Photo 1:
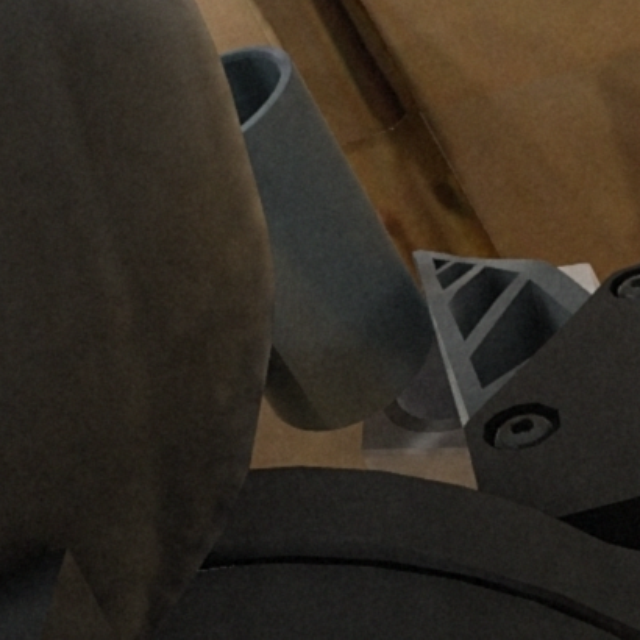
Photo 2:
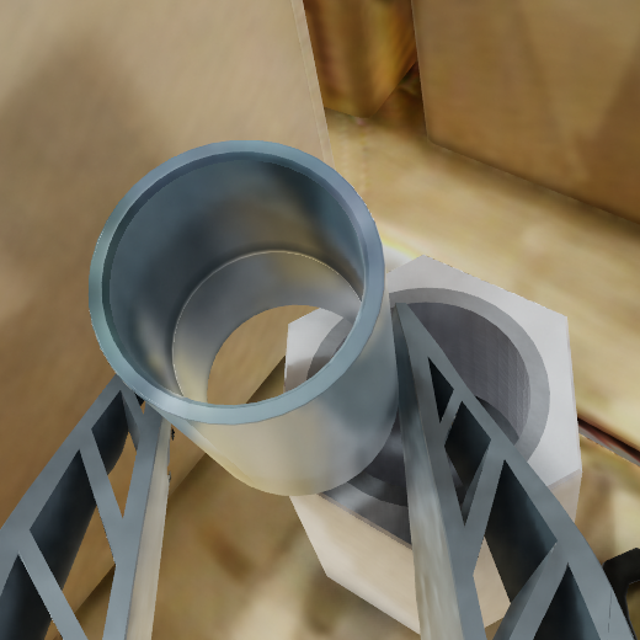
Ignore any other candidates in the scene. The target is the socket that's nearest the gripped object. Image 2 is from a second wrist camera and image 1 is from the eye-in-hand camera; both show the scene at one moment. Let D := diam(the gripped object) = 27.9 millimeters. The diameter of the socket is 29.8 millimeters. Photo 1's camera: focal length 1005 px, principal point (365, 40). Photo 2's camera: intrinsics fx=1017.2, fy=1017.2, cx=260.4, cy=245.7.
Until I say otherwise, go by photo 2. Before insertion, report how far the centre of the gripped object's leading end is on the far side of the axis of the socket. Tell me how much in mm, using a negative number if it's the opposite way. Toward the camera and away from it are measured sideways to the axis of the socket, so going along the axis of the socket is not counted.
-1.2

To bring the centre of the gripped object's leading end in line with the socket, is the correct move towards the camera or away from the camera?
away

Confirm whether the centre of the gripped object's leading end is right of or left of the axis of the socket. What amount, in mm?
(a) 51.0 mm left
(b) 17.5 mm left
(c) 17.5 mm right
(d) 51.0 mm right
b

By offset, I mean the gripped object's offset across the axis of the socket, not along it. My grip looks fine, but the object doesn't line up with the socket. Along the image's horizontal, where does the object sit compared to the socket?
To the left of it.

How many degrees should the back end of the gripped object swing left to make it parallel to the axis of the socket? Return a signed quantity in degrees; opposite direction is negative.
0

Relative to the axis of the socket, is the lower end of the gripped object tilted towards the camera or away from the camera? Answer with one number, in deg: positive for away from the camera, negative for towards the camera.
14

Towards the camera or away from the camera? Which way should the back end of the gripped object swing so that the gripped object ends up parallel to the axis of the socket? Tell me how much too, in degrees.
14° away
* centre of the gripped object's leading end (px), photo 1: (349, 353)
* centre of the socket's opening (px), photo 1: (479, 351)
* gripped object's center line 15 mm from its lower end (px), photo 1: (306, 284)
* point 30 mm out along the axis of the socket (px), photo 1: (390, 192)
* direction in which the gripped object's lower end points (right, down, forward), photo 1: [0.41, 0.81, 0.42]
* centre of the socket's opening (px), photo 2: (424, 390)
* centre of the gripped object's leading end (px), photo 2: (295, 391)
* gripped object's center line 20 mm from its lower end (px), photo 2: (275, 353)
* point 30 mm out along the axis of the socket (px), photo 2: (407, 279)
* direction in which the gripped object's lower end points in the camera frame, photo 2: [0.15, 0.36, 0.92]
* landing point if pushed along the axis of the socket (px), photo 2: (308, 427)
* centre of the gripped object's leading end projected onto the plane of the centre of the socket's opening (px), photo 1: (385, 414)
